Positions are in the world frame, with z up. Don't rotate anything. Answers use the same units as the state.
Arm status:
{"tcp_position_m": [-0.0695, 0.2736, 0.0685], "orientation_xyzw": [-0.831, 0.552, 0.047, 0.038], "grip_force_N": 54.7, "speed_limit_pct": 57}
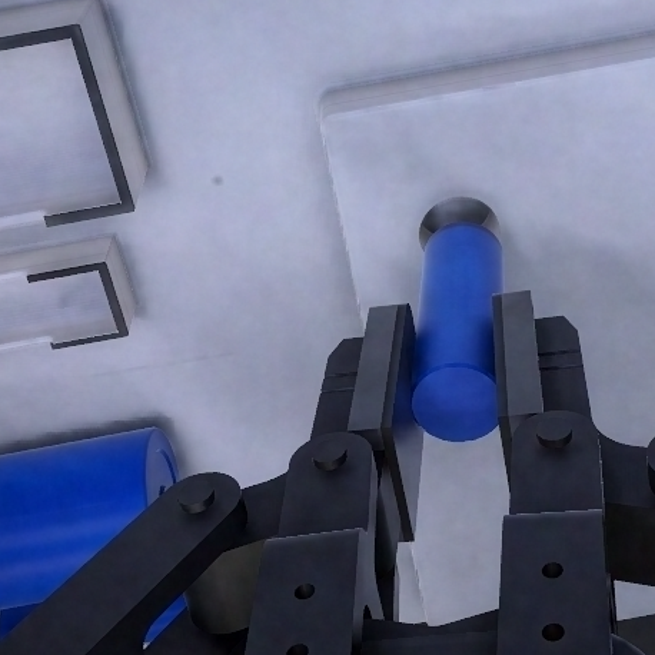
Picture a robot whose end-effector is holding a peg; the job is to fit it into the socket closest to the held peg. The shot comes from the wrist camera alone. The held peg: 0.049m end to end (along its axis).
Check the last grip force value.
54.7 N

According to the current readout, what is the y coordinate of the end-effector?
0.2736

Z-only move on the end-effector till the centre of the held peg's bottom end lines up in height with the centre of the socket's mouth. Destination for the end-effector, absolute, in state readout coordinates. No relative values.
[-0.0695, 0.2736, 0.0592]
